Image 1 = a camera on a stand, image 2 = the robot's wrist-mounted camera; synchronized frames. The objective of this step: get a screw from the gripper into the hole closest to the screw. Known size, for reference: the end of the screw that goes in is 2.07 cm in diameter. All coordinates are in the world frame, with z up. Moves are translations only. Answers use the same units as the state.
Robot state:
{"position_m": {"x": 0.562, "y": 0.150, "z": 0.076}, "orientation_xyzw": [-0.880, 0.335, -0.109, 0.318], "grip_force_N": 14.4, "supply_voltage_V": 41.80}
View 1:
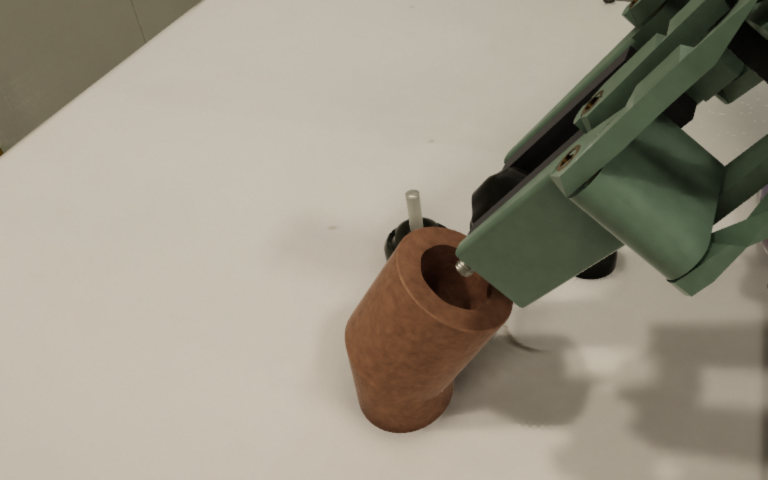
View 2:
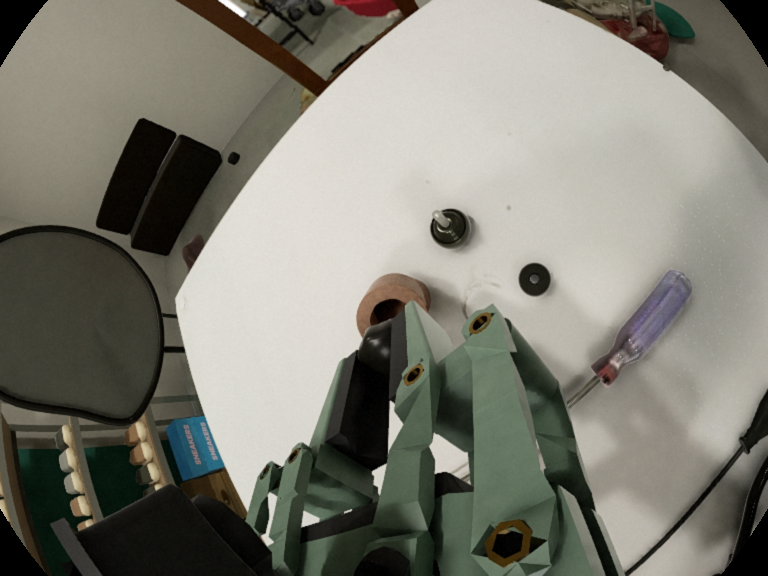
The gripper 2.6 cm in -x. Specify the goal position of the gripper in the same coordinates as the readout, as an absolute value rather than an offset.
{"x": 0.536, "y": 0.150, "z": 0.076}
